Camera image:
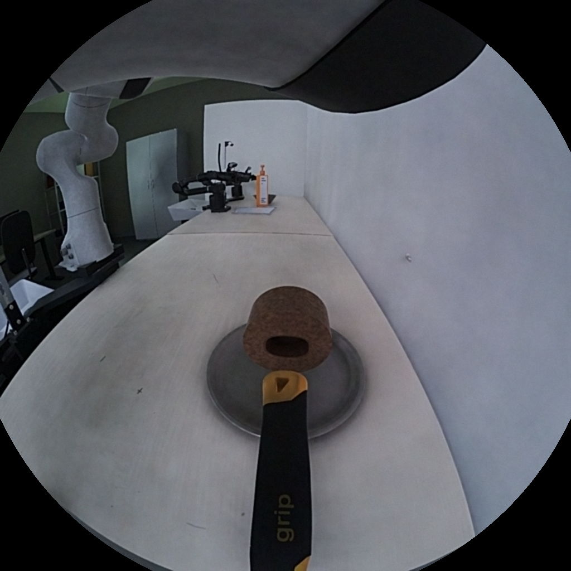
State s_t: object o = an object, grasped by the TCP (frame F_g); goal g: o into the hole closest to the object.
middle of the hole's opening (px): x=287, y=347
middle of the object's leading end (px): x=285, y=377
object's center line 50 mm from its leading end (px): x=283, y=427
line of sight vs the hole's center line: 46°
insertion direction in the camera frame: [0.05, -0.49, 0.87]
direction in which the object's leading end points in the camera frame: [0.03, -0.40, 0.92]
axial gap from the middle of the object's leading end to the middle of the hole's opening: 29 mm
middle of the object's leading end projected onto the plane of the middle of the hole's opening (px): x=286, y=352

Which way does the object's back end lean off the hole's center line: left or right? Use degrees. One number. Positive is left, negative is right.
-1

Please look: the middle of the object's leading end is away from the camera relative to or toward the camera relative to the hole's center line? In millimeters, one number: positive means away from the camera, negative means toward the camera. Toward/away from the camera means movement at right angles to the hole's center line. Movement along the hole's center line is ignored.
8

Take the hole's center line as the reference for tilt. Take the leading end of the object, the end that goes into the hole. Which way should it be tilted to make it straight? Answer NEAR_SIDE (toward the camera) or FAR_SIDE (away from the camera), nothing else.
NEAR_SIDE
